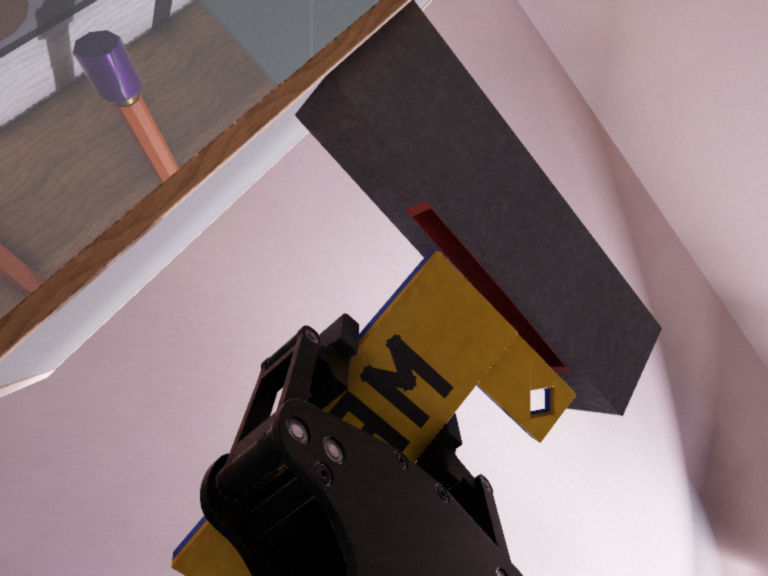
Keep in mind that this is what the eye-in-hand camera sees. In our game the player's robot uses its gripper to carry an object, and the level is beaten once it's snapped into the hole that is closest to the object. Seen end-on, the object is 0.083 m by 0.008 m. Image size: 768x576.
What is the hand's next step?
Tilt the object's tail end 6 degrees to the right and 14 degrees toward the viewer, pivoting on its leading end. Move the object 1.10 cm to the left and 0.30 cm away from the viewer. Then slide it straight in.
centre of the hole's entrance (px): [493, 294]
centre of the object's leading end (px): [508, 326]
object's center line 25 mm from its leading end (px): [466, 378]
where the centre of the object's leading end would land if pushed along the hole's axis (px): [520, 306]
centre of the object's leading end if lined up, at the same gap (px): [480, 314]
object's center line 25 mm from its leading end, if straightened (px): [475, 379]
